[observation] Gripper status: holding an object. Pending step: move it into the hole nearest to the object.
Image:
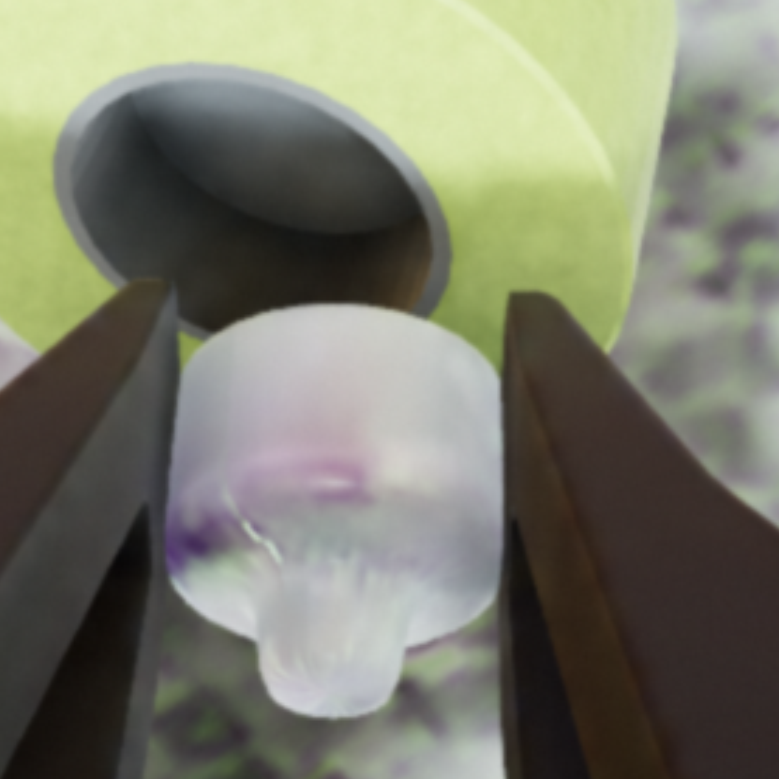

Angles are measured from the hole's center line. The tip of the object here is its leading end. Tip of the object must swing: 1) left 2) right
2
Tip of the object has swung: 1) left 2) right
1
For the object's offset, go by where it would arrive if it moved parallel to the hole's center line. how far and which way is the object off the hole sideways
10.4 mm right
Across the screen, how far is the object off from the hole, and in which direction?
10.4 mm to the right
